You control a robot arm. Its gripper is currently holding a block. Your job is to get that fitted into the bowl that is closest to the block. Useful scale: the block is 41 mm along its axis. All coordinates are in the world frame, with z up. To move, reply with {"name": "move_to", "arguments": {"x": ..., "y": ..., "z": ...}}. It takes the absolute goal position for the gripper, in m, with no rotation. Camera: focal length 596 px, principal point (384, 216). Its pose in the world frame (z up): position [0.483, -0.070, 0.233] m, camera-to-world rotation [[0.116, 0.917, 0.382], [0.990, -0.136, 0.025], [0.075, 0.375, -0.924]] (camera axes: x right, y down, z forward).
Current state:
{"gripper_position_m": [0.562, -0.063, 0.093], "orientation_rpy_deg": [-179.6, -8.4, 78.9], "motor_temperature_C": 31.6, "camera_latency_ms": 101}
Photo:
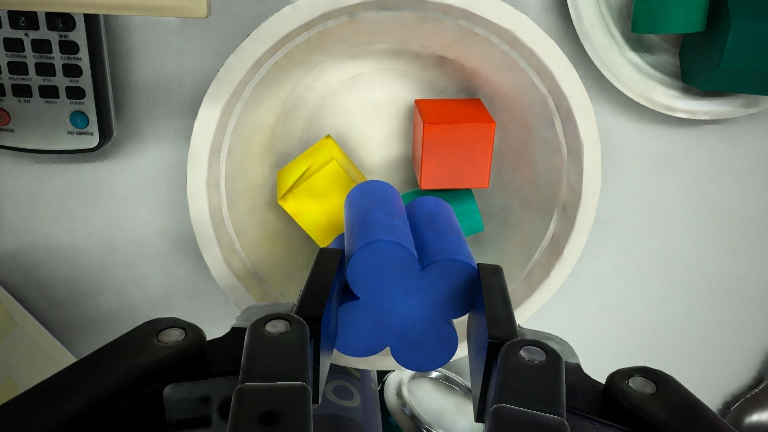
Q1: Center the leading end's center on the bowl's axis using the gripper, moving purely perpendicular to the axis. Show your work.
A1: Now at [0.562, -0.063, 0.093]
Move by [0.000, 0.006, 0.000]
x: 0.562 + 0.000 = 0.562
y: -0.063 + 0.006 = -0.057
z: 0.093 + 0.000 = 0.093
Answer: {"name": "move_to", "arguments": {"x": 0.562, "y": -0.057, "z": 0.093}}
